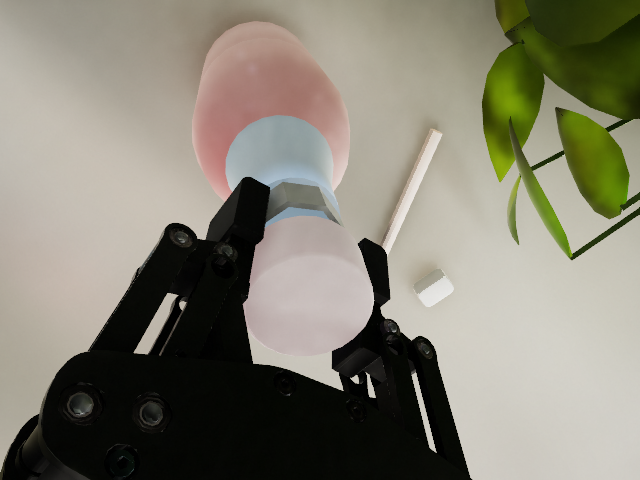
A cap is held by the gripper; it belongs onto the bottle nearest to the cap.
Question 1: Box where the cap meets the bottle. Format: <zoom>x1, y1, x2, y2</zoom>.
<zoom>200, 100, 430, 330</zoom>
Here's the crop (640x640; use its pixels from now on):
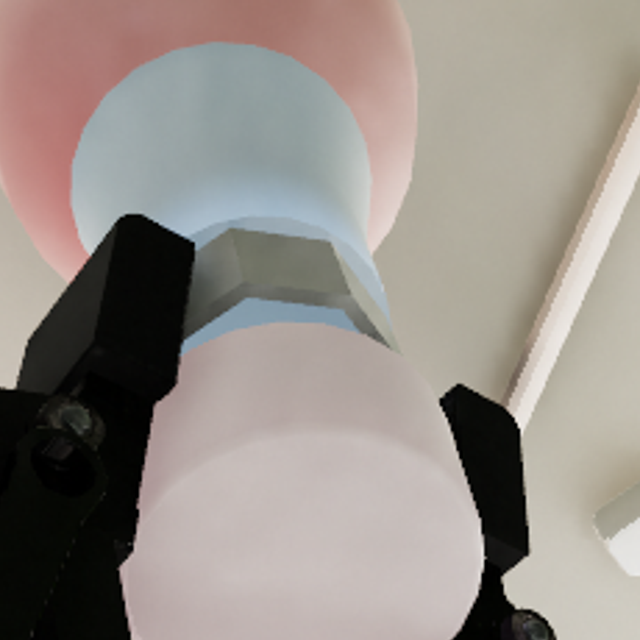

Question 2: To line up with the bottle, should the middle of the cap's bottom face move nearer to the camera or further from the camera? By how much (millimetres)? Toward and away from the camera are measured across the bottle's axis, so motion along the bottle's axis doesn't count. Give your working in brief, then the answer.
Leading end at (285, 469), bottle at (273, 407)
Gap along the axis ≈ 2.1 mm
Pushed straight on, it lands at (282, 457)
Its miss has a component of 51.4 px further from the camera
Scale that way ≈ 9.79 px/mm
Offset = 51.4 / 9.79 = 5.3 mm
Answer: nearer, 5.3 mm

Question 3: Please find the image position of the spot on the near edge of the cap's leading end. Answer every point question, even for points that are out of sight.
(249, 326)

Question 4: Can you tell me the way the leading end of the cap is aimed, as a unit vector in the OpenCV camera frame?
[-0.12, -0.52, 0.85]

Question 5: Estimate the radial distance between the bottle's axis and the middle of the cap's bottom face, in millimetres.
5.3 mm
